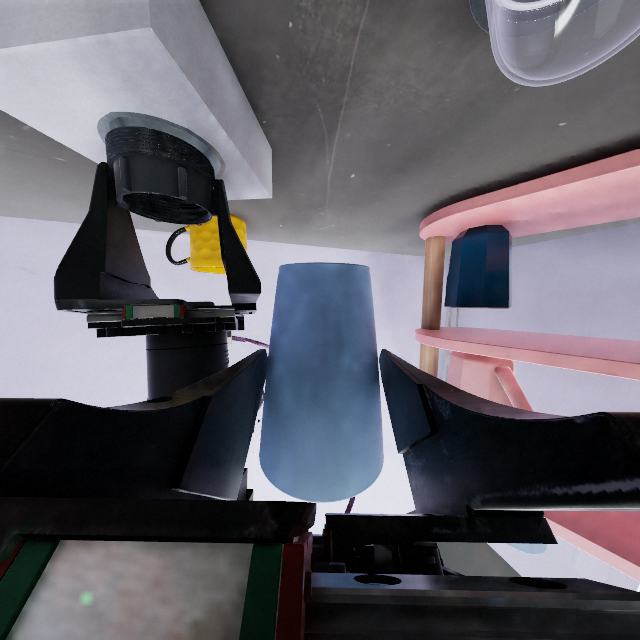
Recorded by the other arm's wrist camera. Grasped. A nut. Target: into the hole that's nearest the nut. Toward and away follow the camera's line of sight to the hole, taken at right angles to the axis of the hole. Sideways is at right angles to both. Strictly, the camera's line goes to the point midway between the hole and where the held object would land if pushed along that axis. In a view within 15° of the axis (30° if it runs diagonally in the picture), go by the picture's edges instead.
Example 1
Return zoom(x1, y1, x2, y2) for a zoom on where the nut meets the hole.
zoom(50, 60, 250, 260)
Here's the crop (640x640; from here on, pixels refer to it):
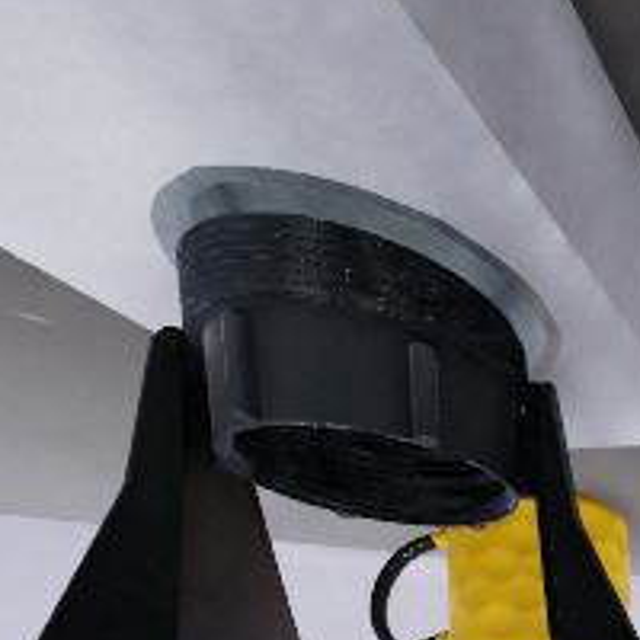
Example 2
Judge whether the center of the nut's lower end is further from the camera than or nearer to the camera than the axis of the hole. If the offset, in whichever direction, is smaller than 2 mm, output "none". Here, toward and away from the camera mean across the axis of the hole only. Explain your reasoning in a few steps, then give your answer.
Leading end at [368, 316], hole at [382, 304]
Gap along the axis ≈ 0.7 mm
Pushed straight in, it lands at [368, 313]
Its miss has a component of 13.4 px further from the camera
Scale that way ≈ 2.71 px/mm
Offset = 13.4 / 2.71 = 4.9 mm
Final answer: Further
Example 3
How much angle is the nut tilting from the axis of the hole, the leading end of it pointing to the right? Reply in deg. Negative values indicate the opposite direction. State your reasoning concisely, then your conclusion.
Leading end at [368, 316]
30 mm back along its center line: [378, 471]
If it were straight, that would be at [377, 472]
The difference has a component of 1.9 px to the right
At about 6.04 px/mm, that's 1.9 / 6.04 = 0.3 mm
Its tail end leans asin(0.3 / 30) = 1° that way, so its leading end points to the left
Final answer: -1
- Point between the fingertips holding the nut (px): [389, 403]
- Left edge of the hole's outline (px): [176, 242]
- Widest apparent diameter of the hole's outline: 389 px
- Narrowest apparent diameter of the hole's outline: 157 px
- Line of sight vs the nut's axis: 62 degrees
